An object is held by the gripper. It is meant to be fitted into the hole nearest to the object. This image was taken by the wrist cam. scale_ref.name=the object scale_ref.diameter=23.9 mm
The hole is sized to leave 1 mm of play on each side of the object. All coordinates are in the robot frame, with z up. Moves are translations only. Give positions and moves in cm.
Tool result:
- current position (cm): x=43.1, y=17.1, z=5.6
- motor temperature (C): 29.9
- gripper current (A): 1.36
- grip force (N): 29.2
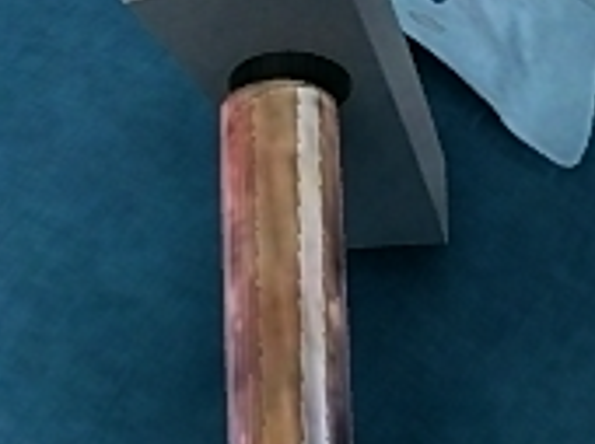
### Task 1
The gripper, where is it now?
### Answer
x=43.1, y=17.1, z=5.6
